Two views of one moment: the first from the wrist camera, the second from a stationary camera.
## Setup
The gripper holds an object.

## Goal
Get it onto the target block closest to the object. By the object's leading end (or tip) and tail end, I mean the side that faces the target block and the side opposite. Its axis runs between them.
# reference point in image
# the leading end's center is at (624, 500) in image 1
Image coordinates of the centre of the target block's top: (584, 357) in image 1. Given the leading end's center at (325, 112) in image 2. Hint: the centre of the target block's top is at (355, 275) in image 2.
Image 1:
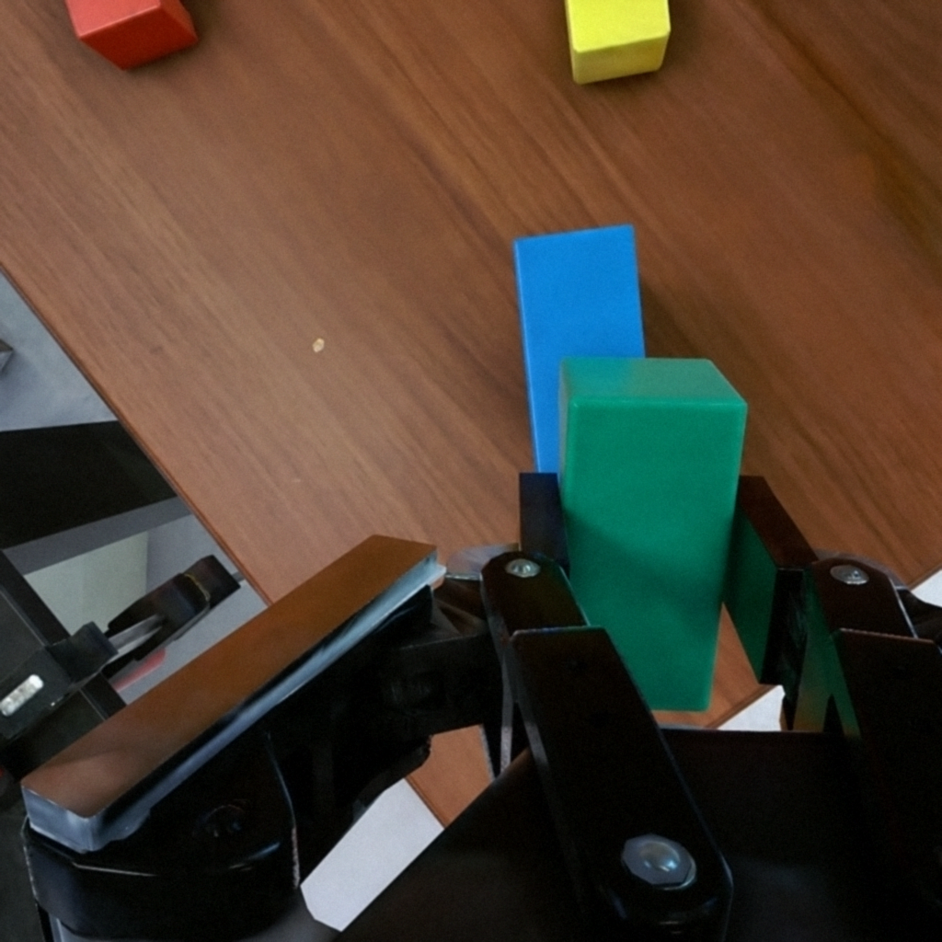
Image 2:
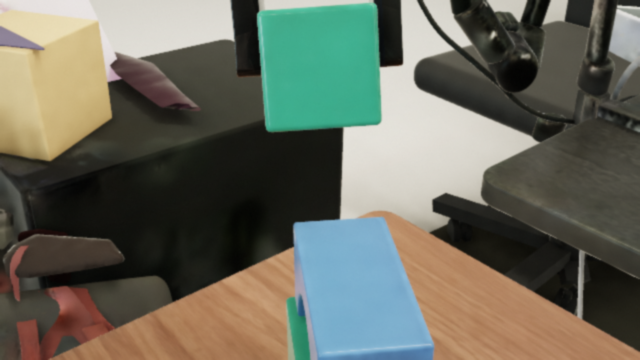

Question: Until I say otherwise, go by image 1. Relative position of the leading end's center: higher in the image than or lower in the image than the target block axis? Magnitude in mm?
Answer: Lower, 29.8 mm

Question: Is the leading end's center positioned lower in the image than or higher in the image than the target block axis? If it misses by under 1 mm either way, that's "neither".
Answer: Lower

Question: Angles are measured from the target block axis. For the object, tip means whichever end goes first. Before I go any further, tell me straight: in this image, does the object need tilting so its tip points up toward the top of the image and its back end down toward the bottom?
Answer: No

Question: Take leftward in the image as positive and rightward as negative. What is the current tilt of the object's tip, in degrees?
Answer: 4°

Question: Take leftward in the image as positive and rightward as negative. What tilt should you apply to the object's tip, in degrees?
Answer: -4°

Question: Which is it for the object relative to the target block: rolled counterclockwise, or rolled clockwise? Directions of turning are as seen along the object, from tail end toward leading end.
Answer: Clockwise

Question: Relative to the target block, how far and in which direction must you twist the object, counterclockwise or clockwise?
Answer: Twist it 8° counterclockwise.

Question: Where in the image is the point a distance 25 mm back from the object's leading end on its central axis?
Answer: (641, 555)

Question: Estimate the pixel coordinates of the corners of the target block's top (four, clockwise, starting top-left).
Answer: (511, 237), (634, 222), (656, 477), (536, 488)

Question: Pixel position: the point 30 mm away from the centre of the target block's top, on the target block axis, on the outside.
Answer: (586, 353)

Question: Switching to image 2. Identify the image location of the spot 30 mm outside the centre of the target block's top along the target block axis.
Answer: (359, 179)

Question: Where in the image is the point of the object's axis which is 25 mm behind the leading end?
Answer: (319, 23)

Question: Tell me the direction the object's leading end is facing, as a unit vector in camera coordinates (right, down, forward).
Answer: [0.07, 0.97, 0.23]

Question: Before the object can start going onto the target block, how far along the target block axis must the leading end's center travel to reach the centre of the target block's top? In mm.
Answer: 35.7 mm

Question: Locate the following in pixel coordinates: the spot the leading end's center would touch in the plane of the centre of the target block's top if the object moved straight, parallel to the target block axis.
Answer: (324, 218)

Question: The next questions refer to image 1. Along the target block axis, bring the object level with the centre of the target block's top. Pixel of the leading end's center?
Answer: (615, 481)
